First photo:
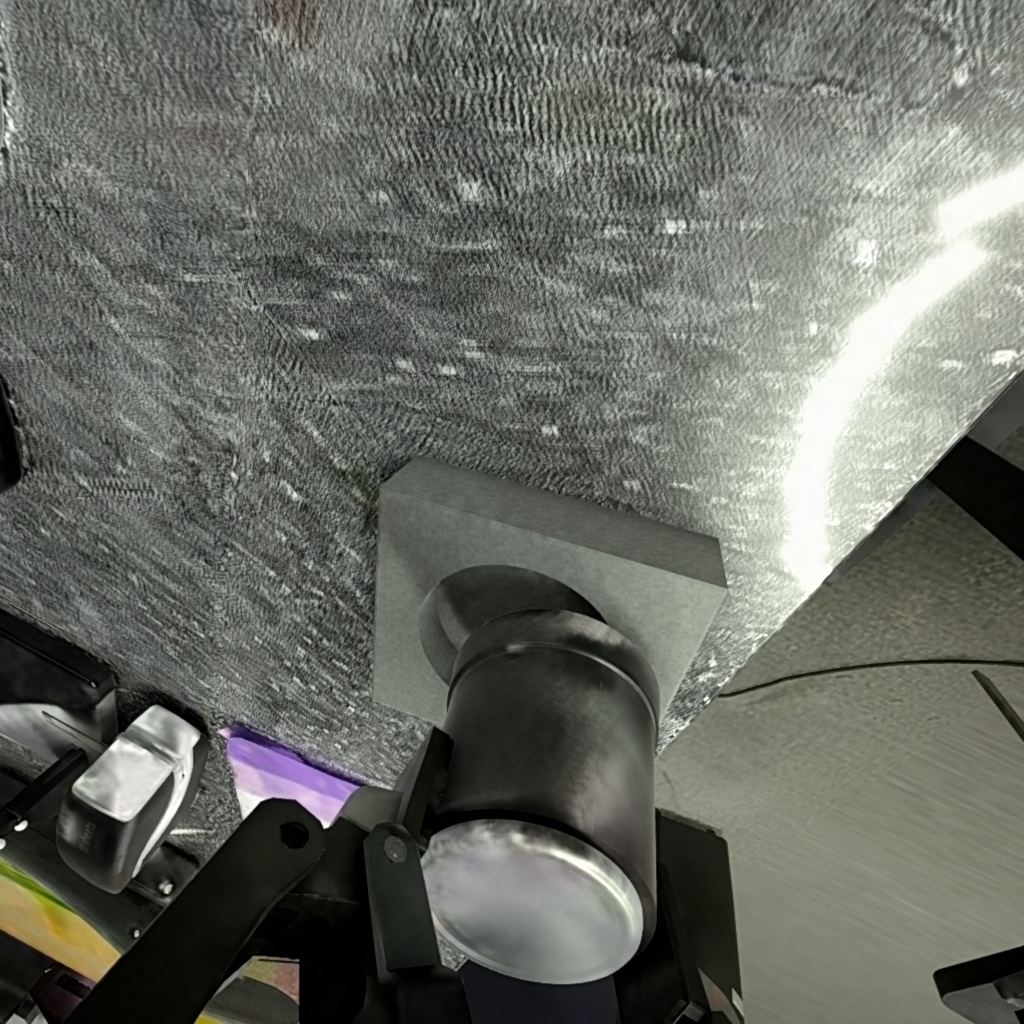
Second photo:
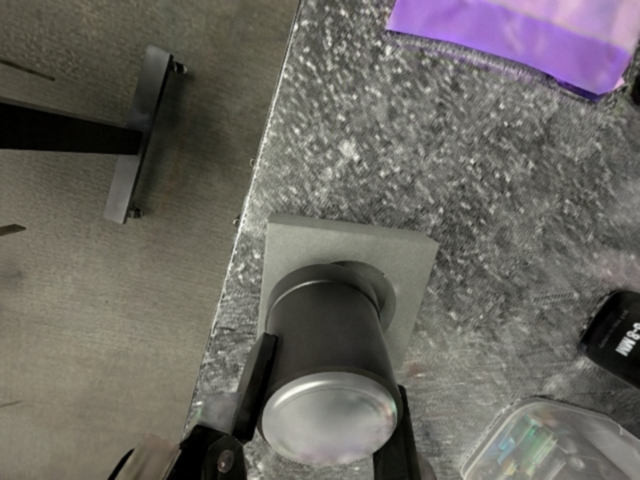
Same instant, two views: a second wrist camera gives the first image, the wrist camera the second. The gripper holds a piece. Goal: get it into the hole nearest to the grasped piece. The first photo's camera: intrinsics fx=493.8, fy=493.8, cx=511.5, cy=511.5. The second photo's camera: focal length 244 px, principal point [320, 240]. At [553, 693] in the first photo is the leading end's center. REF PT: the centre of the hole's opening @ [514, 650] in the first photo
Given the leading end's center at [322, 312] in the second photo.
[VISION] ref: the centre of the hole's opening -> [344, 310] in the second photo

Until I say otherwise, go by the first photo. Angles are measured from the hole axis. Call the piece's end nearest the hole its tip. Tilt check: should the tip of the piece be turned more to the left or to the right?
right
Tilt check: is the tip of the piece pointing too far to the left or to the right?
left
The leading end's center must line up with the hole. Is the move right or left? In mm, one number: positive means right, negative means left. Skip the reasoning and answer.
-18.4
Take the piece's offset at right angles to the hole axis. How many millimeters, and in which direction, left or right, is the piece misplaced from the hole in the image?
18.4 mm, right
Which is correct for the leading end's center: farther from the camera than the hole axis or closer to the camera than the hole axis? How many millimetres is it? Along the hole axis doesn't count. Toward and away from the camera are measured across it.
Farther, 3.7 mm
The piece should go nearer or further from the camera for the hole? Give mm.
Nearer, 3.7 mm.
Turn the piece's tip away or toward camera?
toward
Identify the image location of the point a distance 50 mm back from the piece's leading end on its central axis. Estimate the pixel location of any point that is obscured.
[532, 824]
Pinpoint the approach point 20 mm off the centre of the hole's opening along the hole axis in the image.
[499, 690]
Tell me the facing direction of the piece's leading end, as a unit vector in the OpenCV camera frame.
[0.19, -0.38, 0.90]
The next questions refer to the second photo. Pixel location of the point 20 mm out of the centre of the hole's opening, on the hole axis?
[350, 328]
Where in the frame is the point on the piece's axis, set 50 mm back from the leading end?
[327, 379]
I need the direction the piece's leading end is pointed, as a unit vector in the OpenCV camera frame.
[-0.04, -0.39, 0.92]
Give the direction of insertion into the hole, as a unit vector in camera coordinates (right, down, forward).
[-0.12, -0.31, 0.94]
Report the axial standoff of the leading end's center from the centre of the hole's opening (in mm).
10.0 mm
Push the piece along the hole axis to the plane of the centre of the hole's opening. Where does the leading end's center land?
[320, 304]
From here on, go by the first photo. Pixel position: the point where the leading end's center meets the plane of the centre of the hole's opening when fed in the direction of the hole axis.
[557, 673]
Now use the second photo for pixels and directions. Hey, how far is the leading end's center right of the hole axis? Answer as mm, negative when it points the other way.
-15.1
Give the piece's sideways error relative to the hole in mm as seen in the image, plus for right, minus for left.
-15.1 mm
